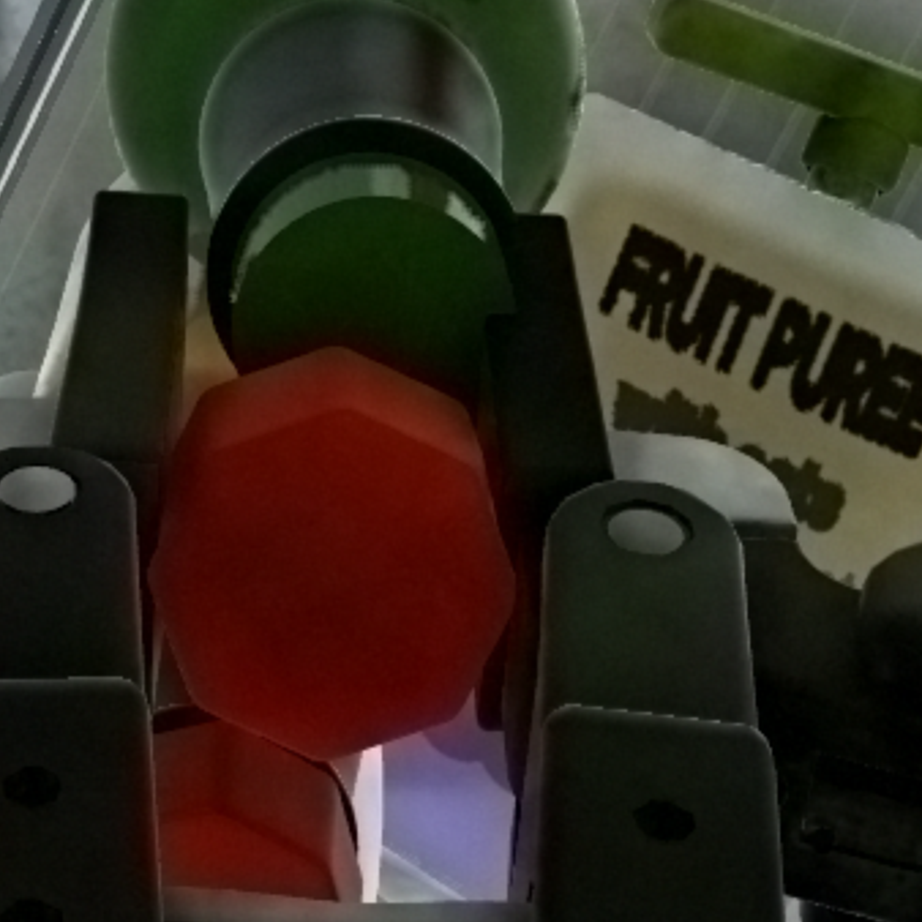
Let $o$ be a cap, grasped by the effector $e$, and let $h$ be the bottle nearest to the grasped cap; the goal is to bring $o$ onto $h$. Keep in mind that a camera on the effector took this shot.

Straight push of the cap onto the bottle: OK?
No. Swing the cap's tail end 4° farther from the camera, pivoting on its leading end. Shift the cap 4 mm right and 11 mm closer to the camera. Then push it straight on.
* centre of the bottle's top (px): (374, 335)
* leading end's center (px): (325, 520)
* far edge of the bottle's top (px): (384, 471)
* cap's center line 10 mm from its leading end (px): (330, 566)
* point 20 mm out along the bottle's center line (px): (385, 432)
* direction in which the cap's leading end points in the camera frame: [-0.02, -0.18, 0.98]
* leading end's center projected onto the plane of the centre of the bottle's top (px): (324, 493)
